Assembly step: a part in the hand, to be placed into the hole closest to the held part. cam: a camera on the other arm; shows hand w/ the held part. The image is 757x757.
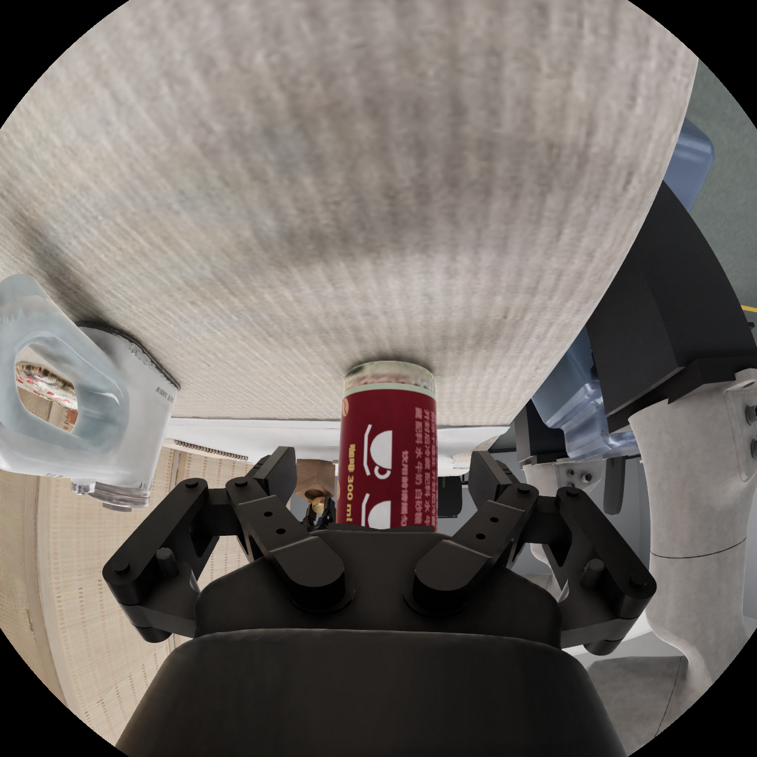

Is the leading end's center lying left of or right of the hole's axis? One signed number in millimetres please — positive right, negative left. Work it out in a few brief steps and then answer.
Leading end at (321, 502), hole at (314, 494)
Gap along the axis ≈ 5.5 mm
Pushed straight in, it lands at (321, 499)
Its miss has a component of 7.3 px right
Scale that way ≈ 0.47 px/mm
Offset = 7.3 / 0.47 = 15.5 mm
Answer: 15.5
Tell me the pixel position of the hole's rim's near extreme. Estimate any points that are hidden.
(314, 489)
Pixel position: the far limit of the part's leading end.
(321, 507)
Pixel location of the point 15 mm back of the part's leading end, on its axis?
(321, 507)
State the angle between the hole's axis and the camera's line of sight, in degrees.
56°
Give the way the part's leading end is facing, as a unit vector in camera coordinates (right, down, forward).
[-0.12, -0.52, 0.84]
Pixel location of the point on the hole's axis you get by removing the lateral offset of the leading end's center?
(314, 496)
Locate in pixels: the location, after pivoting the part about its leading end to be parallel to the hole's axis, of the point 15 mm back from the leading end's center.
(321, 507)
